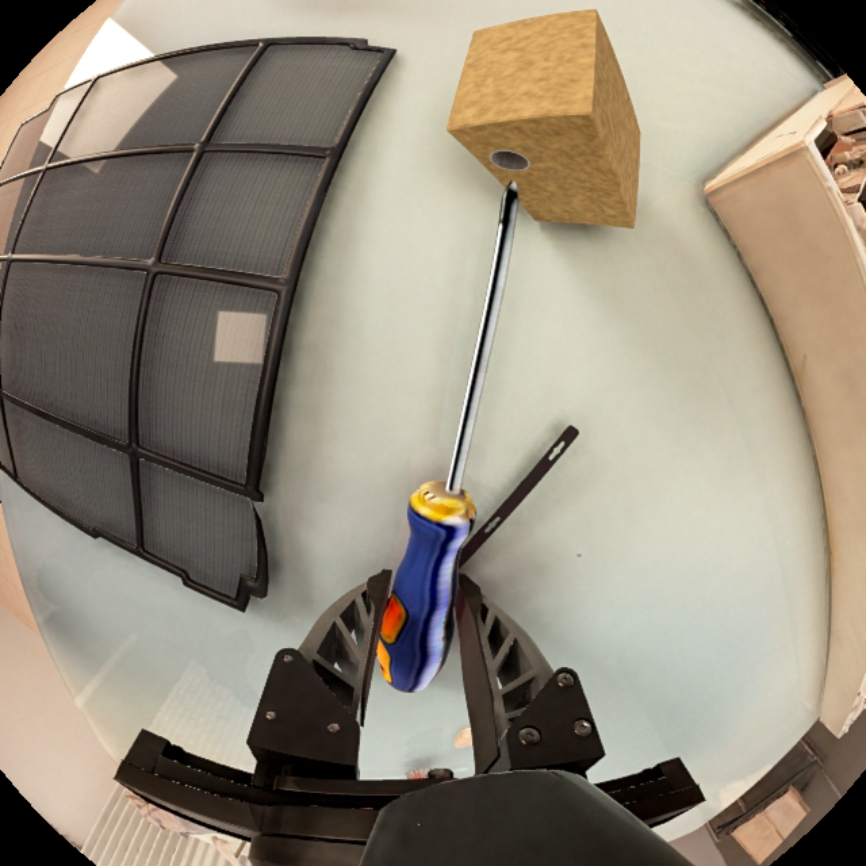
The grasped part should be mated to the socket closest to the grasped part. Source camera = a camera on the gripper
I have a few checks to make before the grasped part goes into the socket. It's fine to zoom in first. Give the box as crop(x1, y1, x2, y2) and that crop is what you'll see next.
crop(450, 150, 590, 290)
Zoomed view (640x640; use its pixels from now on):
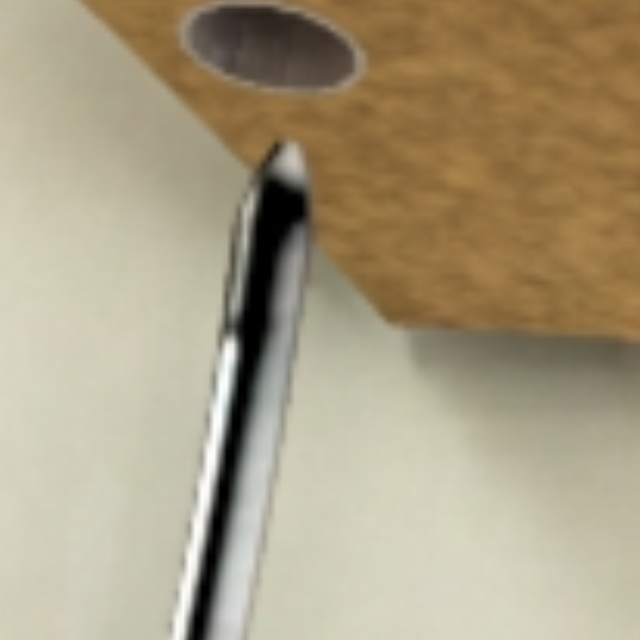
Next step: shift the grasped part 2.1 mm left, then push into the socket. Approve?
No. Tilt the grasped part's tail end 8° closer to the camera, pivoting on its leading end. Then make that move, and guide it straight in.
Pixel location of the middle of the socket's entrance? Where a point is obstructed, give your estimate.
x=272, y=48
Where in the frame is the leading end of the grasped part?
x=288, y=143
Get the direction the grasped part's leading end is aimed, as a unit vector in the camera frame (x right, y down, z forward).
[0.17, -0.93, -0.33]
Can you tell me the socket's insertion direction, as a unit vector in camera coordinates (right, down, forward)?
[0.20, -0.96, -0.20]
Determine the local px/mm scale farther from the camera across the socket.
7.6
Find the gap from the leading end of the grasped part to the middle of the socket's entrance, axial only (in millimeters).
7.2 mm
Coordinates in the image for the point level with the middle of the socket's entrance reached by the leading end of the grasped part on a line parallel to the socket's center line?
x=305, y=52
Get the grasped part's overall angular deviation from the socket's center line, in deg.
8°
